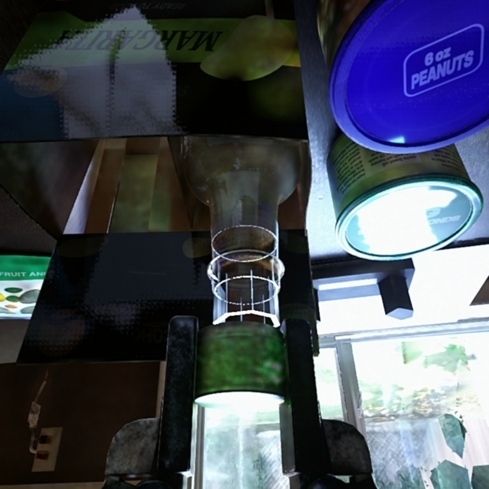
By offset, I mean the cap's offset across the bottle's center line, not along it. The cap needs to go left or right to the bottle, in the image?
Right

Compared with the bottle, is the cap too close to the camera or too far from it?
Too close
